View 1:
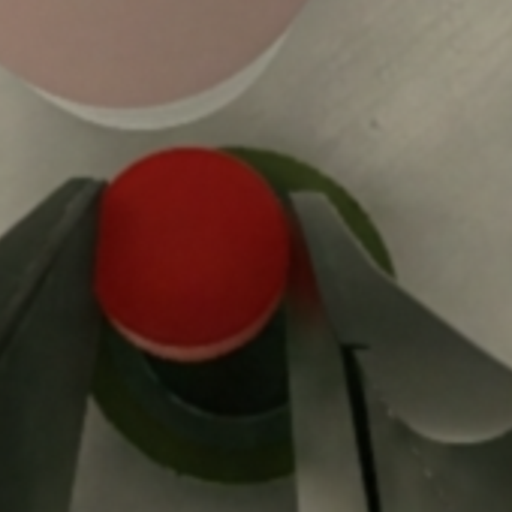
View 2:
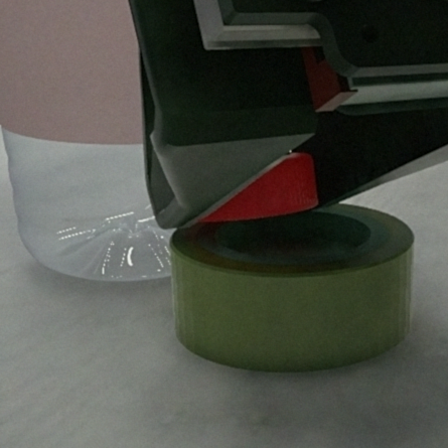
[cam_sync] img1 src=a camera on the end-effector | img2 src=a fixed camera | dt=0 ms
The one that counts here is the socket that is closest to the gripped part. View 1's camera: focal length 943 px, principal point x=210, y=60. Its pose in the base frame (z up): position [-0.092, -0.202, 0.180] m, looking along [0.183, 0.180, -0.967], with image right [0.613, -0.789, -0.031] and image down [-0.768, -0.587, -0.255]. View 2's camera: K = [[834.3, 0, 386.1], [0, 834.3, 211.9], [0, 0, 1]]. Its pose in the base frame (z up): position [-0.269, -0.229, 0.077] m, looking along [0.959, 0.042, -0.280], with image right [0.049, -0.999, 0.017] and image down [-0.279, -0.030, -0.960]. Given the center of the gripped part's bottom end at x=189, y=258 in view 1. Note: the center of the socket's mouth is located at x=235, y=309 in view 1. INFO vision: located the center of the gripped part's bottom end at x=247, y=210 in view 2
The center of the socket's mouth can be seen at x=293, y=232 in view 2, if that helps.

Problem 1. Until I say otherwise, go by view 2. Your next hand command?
Tilt the gripped part's back end 4° right and 10° toward the camera, pivoting on its leading end. Move the gripped part 10.0 mm right and 3.7 mm toward the camera. Then slide it straight in.
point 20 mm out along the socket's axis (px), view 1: x=234, y=309
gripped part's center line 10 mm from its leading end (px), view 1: x=187, y=243
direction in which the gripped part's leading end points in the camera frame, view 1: [0.02, 0.43, 0.90]
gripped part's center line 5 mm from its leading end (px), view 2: x=245, y=188
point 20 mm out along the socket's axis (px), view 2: x=292, y=143
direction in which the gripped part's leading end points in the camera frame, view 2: [0.08, 0.99, 0.13]
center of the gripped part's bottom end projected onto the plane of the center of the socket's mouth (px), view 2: x=248, y=228
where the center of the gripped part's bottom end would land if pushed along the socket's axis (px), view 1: x=191, y=260

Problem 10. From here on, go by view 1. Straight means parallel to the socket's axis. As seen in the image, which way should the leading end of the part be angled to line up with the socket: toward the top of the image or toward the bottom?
top
